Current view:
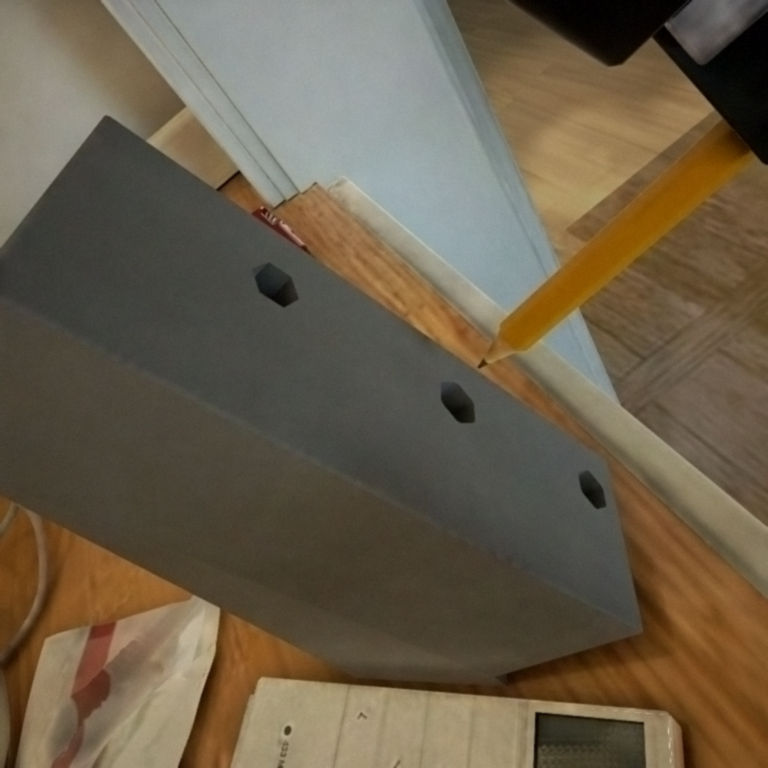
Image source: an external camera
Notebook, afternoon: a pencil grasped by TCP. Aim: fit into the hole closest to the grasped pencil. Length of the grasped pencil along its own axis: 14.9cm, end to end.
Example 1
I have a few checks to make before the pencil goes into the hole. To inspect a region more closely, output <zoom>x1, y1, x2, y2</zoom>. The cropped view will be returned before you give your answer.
<zoom>390, 230, 650, 490</zoom>
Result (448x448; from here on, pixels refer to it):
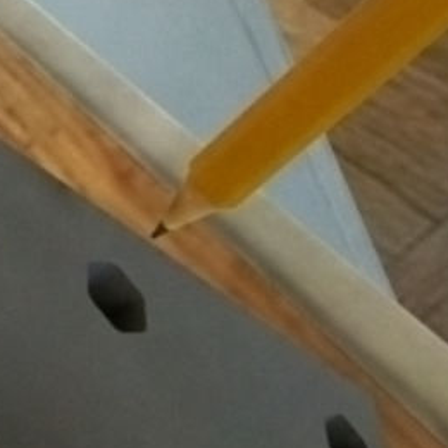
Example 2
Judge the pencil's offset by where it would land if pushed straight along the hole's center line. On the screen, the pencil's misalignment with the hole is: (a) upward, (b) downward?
(a) upward
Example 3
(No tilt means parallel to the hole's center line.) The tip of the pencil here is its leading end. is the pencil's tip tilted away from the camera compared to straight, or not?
yes
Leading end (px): [152, 237]
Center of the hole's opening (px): [117, 296]
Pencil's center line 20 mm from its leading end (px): [258, 143]
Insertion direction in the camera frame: [-0.65, 0.49, 0.58]
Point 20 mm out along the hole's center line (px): [231, 221]
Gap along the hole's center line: 9.8 mm
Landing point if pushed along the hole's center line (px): [99, 274]
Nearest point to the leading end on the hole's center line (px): [171, 261]
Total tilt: 8°
